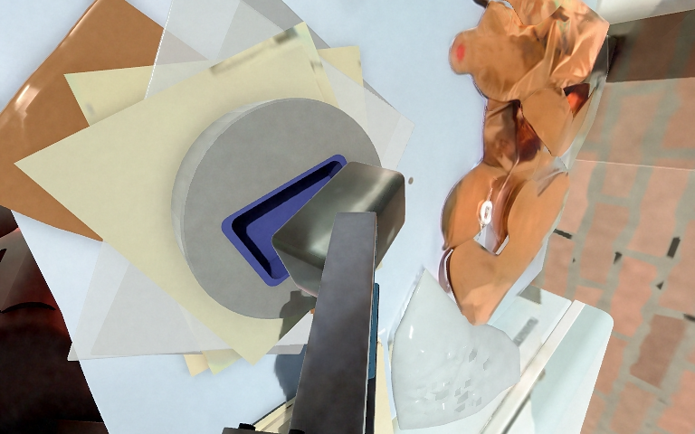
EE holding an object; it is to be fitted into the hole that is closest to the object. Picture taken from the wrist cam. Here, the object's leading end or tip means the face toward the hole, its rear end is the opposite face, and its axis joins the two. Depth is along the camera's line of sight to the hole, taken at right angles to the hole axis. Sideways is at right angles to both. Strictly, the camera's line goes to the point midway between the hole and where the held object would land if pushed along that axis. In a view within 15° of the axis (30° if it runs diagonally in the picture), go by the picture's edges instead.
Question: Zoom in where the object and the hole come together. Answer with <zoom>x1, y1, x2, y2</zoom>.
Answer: <zoom>150, 110, 430, 390</zoom>
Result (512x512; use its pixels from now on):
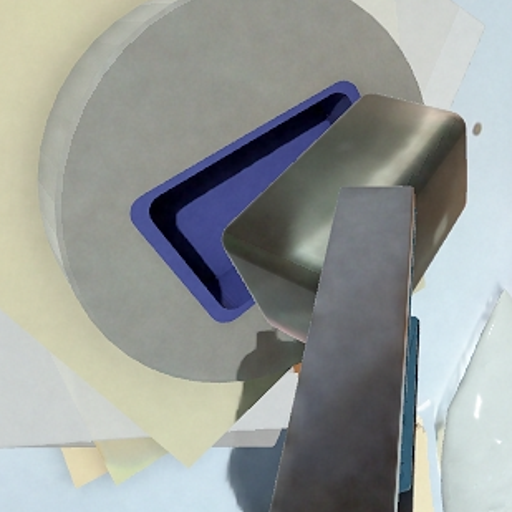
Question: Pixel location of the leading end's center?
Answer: (313, 197)
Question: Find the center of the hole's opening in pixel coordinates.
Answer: (286, 195)
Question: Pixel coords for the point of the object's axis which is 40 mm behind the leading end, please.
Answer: (418, 237)
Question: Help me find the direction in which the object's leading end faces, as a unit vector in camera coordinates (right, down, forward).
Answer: [-0.85, -0.30, 0.44]
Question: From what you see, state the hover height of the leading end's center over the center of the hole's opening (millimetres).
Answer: 15.5 mm
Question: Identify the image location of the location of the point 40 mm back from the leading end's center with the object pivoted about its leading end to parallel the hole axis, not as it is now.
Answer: (390, 234)
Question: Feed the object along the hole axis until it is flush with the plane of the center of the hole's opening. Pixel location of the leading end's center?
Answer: (290, 186)
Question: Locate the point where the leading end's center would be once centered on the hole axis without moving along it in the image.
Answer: (309, 207)
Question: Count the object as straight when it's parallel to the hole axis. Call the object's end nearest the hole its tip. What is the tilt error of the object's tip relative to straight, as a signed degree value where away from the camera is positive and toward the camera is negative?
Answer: -22°
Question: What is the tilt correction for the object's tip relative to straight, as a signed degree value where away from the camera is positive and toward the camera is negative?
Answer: +22°
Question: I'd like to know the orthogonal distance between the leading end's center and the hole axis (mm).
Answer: 3.7 mm
